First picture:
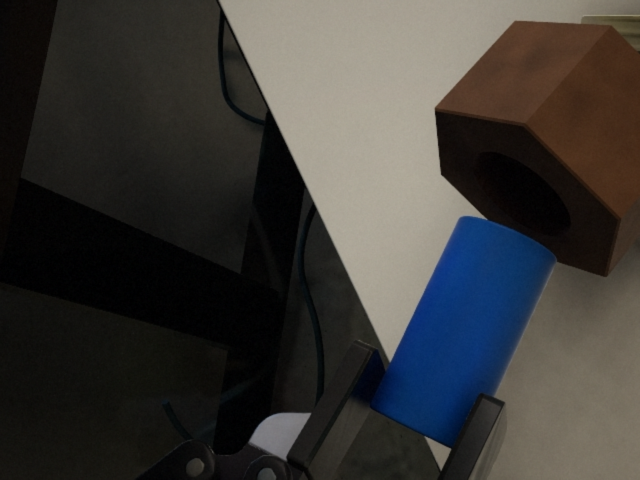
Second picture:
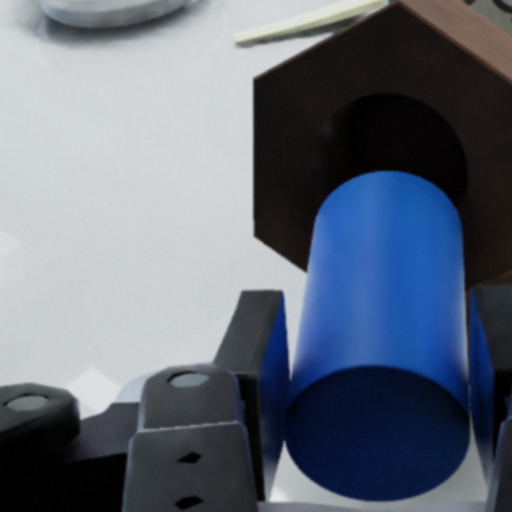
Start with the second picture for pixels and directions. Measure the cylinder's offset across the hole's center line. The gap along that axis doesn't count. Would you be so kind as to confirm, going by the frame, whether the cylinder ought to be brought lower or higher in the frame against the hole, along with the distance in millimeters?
Higher, 10.1 mm

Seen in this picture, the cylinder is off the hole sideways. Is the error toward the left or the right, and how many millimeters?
Toward the right, 2.2 mm

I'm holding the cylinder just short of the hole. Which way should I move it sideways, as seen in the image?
Left.

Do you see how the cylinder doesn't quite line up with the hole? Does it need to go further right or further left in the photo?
It needs to go further left.

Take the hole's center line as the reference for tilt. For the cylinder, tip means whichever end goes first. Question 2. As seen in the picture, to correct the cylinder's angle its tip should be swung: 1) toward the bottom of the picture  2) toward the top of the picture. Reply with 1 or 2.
1

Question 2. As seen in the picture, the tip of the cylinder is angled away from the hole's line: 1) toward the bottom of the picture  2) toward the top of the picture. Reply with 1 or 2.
2

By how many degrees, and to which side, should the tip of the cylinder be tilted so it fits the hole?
11° to the right
